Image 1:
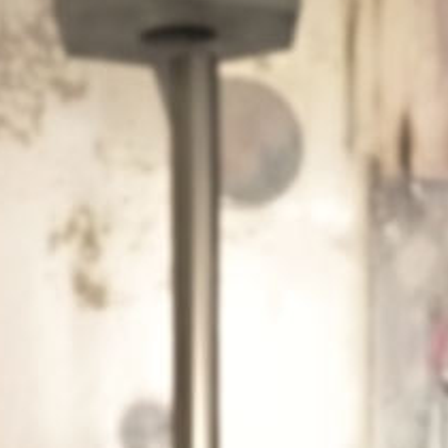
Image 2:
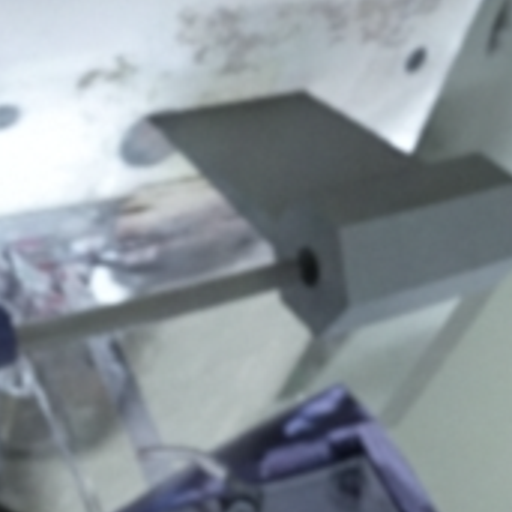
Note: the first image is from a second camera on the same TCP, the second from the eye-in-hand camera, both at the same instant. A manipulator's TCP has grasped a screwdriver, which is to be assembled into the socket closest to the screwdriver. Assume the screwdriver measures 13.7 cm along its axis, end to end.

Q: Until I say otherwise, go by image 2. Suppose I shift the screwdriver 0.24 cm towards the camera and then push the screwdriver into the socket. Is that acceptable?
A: No. Tilt the screwdriver's back end 2° away from the camera, pivoting on its leading end. Then make that move, and slide it straight in.
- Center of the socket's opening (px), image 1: (177, 35)
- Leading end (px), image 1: (194, 56)
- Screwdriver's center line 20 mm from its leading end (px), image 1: (197, 271)
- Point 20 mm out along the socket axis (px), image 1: (181, 255)
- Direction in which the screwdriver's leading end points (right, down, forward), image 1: [-0.01, -0.99, 0.10]
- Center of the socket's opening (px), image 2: (307, 267)
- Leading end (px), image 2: (293, 271)
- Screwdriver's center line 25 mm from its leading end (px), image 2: (166, 305)
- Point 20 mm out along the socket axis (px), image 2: (204, 292)
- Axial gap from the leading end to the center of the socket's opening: 0.14 cm
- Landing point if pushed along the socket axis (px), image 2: (300, 269)
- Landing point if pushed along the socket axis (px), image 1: (194, 41)
